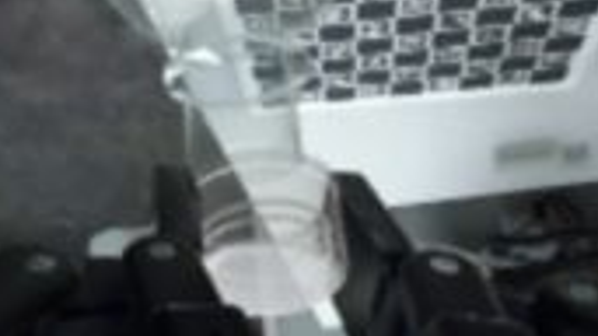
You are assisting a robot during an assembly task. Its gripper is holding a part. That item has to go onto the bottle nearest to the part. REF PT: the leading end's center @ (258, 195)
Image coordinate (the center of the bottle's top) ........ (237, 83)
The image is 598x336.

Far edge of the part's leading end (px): (262, 236)
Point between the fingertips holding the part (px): (252, 207)
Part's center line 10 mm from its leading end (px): (262, 238)
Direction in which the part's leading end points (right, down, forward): [0.03, -0.80, 0.60]
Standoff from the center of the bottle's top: 25.2 mm
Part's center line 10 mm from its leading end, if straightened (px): (263, 244)
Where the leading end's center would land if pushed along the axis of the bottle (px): (247, 81)
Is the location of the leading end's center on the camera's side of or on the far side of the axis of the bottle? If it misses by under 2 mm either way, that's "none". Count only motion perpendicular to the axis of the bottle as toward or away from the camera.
none
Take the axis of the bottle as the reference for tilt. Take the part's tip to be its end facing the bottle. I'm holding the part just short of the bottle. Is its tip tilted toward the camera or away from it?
Away from the camera.
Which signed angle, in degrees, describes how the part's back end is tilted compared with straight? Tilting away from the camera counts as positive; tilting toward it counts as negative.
-17°
